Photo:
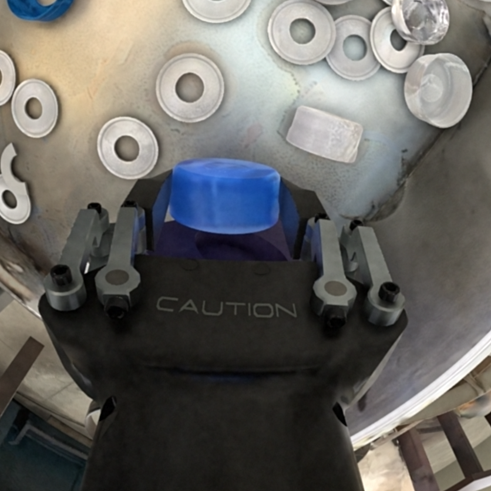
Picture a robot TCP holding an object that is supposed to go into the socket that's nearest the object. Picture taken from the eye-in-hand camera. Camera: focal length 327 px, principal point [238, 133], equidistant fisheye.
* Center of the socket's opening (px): [243, 252]
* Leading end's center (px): [223, 212]
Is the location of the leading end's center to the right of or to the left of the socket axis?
Left
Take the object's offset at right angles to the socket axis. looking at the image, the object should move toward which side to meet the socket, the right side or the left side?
the right side
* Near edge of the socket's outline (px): [235, 278]
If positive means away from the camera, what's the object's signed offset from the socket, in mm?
-11.5 mm
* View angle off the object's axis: 71°
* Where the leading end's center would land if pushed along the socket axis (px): [209, 248]
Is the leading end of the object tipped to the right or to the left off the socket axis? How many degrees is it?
17° right
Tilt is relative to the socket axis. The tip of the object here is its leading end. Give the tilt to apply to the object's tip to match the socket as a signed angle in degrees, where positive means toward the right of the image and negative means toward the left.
-17°
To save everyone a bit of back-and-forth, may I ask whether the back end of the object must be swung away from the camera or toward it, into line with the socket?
Toward
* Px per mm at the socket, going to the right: 1.7
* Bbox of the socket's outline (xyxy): [195, 225, 290, 285]
